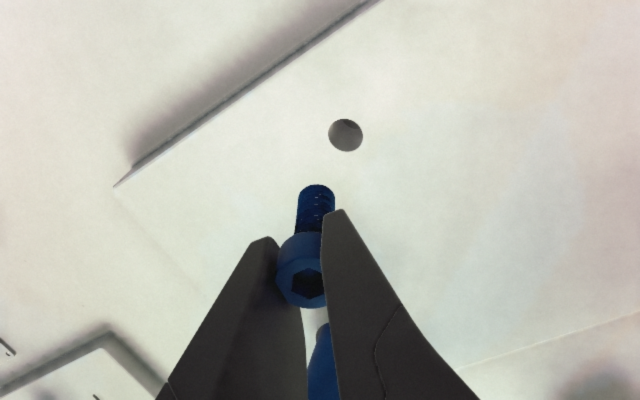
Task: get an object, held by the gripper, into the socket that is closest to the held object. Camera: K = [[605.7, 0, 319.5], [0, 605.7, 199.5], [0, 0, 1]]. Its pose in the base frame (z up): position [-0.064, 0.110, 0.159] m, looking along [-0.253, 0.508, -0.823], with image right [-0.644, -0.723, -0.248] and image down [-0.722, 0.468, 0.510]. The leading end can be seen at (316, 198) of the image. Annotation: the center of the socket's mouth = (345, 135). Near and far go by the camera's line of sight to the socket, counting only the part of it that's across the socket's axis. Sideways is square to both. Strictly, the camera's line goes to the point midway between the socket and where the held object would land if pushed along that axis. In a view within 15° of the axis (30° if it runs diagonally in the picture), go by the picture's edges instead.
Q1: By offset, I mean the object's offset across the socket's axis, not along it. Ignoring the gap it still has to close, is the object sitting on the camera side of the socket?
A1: No
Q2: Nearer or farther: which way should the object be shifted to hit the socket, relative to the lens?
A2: Nearer
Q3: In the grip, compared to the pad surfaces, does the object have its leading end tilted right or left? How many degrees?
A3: 2° right
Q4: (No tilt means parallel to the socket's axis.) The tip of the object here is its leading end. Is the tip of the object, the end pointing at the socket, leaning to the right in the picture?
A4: No
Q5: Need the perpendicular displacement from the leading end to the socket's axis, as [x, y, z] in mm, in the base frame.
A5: [1.2, -1.1, 0.0]
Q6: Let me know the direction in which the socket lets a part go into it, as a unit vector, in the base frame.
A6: [0.00, 0.00, -1.00]
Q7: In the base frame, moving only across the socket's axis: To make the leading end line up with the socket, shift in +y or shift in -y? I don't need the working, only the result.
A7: -y
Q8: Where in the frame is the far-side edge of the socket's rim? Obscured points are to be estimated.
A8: (338, 149)
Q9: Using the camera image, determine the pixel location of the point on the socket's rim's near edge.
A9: (352, 121)
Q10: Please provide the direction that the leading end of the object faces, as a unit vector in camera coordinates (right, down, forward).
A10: [0.05, -0.55, 0.83]
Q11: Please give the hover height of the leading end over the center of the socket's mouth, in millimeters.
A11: 29
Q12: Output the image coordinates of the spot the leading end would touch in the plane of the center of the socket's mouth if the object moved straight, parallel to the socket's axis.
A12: (345, 141)
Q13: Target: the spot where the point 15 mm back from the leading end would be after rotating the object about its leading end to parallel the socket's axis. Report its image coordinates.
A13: (297, 236)
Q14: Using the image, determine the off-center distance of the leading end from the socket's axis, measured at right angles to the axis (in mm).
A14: 2
